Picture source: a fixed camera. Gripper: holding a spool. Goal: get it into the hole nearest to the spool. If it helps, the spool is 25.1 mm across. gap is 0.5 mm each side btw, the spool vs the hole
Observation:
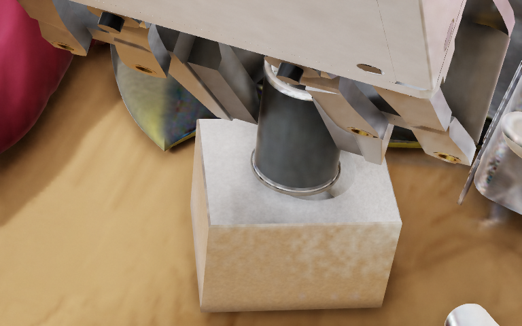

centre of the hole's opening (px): (309, 166)
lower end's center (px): (295, 165)
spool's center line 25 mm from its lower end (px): (306, 93)
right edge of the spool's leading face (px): (340, 172)
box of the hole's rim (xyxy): [262, 134, 356, 200]
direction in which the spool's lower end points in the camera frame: [-0.10, 0.75, 0.65]
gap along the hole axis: 2.6 mm
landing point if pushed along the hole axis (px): (294, 171)
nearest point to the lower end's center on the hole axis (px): (310, 159)
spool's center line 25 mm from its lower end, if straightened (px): (306, 96)

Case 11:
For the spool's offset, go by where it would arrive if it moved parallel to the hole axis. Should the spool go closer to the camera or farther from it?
Farther

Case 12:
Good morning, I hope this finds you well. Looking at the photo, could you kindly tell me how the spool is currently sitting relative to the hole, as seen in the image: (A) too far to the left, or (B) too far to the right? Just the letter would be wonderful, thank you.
A

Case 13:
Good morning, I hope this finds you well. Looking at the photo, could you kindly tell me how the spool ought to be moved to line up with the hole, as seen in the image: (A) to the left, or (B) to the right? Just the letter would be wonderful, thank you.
B

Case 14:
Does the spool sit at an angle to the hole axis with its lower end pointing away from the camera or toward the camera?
toward
